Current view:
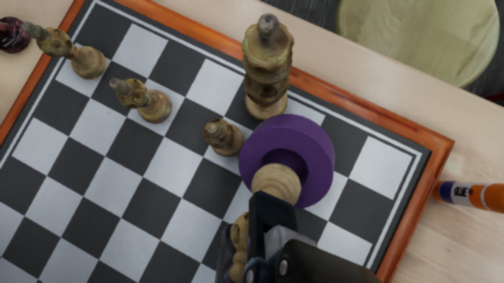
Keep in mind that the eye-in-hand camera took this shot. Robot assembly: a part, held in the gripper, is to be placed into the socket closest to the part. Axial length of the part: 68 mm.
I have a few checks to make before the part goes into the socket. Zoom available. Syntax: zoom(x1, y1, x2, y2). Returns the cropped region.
zoom(170, 80, 370, 280)
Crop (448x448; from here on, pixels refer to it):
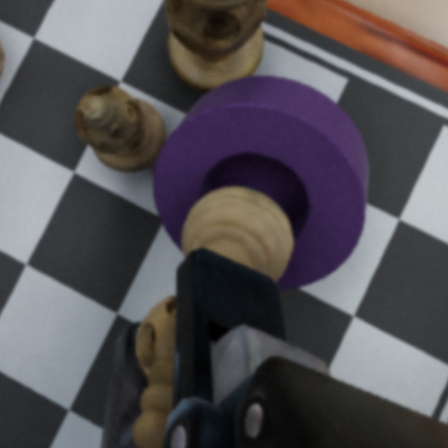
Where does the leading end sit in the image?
x=240, y=231
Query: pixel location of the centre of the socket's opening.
x=253, y=204
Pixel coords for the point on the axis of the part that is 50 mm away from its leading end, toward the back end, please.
x=180, y=371
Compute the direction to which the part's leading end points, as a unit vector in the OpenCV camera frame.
[0.31, -0.42, 0.85]
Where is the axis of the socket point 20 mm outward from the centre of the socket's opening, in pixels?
x=237, y=245
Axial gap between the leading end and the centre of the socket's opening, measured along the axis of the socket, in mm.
10.0 mm
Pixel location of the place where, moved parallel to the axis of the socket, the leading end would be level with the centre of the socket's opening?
x=248, y=212
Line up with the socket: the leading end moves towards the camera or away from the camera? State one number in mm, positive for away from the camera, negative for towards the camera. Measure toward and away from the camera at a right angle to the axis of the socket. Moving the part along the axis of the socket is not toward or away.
-3.2
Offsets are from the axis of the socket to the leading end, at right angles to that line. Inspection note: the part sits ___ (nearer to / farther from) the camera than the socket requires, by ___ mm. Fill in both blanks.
Farther from, 3.2 mm
